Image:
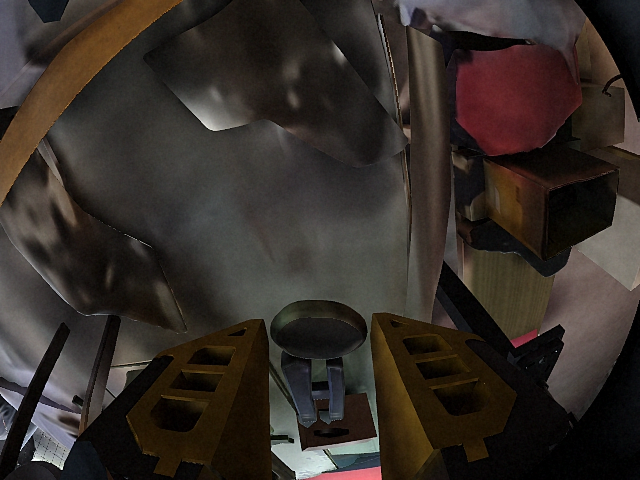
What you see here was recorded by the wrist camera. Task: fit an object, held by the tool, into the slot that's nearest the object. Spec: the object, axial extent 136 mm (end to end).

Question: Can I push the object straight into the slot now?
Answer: No. Tilt the object's back end 15.5 degrees to the right, pivoting on its leading end. Move the object 15.9 mm to the right. Then slide it straight in.
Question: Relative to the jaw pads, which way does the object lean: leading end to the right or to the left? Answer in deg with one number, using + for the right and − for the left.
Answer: 0.5
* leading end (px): (318, 425)
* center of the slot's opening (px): (331, 432)
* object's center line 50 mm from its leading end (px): (314, 402)
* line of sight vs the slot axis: 19.5 degrees
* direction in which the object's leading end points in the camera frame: [0.04, 0.76, 0.64]
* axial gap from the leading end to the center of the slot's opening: 23.7 mm
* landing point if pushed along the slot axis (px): (310, 432)
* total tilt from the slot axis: 15.5 degrees
